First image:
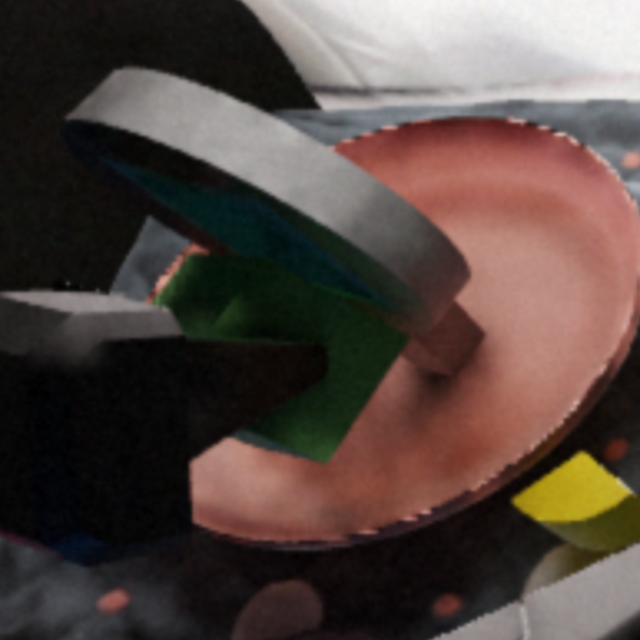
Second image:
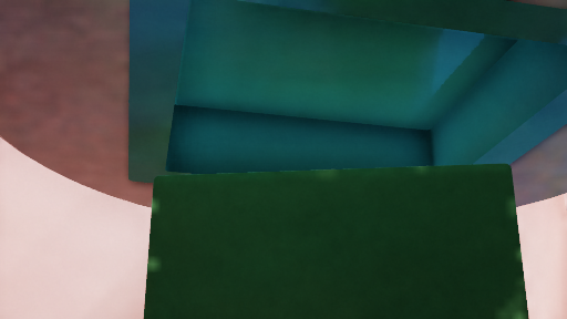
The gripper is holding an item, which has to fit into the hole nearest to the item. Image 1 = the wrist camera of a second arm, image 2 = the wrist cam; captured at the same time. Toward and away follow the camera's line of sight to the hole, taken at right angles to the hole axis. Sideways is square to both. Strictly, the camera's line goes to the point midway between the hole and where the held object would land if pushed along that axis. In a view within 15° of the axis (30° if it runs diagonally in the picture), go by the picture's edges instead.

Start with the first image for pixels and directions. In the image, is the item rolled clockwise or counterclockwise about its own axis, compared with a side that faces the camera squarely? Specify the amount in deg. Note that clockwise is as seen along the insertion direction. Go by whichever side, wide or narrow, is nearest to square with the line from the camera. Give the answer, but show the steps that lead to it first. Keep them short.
Across its leading end, its midline runs from (226, 253) to (374, 332)
Square to the camera, that would run from (218, 255) to (383, 331)
So it's rolled about 21° clockwise
Answer: 21° clockwise

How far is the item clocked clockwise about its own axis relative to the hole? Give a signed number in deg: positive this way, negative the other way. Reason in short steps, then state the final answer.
Across its leading end, its midline runs from (226, 253) to (374, 332)
Matched to the hole, that would run from (243, 257) to (357, 328)
So it's rolled about 20° counterclockwise
Answer: -20

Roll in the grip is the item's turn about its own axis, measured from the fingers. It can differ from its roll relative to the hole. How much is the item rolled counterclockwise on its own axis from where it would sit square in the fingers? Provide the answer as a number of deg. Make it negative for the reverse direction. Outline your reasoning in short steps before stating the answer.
Across its leading end, its midline runs from (226, 253) to (374, 332)
Square in the fingers, that would run from (234, 254) to (366, 331)
So it's rolled about 10° counterclockwise
Answer: 10

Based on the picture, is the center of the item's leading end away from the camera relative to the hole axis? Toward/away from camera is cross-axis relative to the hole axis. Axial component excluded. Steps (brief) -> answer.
The first image: leading end at (304, 295), hole at (259, 240)
The second image: leading end at (335, 213), hole at (348, 122)
Let g be the gap along the axis, d the offset away from the first image's camera, and s the offset to the right in the first image
s ≈ 19.1 mm
In the first image it looks 8.9 mm out along the axis: 0.97 g + 0.23 d = 8.9
In the second image it looks -2.8 mm across the axis (right is positive): -0.94 d + 0.35 s = -2.8
Solving: g = 6.8 mm, d = 10.1 mm
Answer: yes

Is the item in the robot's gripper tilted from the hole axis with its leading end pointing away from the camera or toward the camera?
toward

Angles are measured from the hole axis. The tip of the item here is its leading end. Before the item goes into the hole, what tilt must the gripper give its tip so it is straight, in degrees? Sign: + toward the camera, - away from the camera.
-2°

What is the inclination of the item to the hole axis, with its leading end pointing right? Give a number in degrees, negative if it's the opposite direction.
-3

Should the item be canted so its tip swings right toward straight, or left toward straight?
Right

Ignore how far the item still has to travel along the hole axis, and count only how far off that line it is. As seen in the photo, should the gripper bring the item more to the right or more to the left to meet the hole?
It should bring it more to the left.
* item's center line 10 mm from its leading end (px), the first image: (286, 319)
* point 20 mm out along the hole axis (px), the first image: (216, 288)
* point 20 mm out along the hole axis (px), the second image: (353, 254)
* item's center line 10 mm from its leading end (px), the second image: (336, 270)
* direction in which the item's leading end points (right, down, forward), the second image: [0.00, -0.94, 0.33]
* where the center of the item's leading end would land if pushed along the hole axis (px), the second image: (334, 176)
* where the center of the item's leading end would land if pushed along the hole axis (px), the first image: (317, 279)

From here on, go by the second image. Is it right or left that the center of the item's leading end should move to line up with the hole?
right

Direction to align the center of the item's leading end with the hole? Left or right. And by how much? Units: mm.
2.5 mm right
